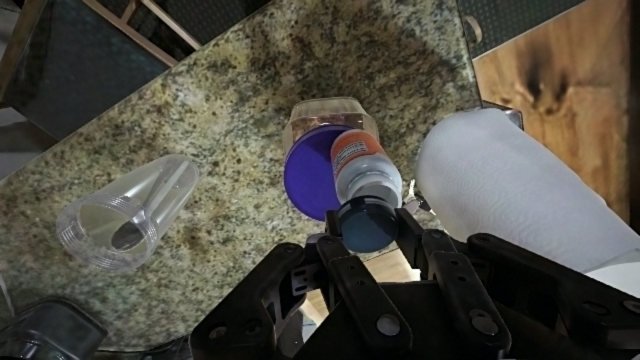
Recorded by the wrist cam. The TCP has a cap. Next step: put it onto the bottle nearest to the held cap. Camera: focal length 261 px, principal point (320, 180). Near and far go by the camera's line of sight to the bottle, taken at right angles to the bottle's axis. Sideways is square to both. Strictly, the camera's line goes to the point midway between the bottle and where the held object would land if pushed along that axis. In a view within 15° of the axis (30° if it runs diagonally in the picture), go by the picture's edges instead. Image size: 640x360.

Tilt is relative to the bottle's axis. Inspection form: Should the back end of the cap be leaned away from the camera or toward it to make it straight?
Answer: The back end should be leaned 8° toward the camera.
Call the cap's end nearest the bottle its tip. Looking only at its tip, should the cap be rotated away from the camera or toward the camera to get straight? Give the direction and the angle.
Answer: Away from the camera, 8°
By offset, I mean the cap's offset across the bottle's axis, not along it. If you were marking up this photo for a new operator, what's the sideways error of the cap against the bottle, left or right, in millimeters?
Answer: Left, 10.0 mm
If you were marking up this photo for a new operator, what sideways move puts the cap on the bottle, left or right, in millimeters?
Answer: Right, 10.0 mm
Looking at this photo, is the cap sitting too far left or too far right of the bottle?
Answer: It's sitting too far left.
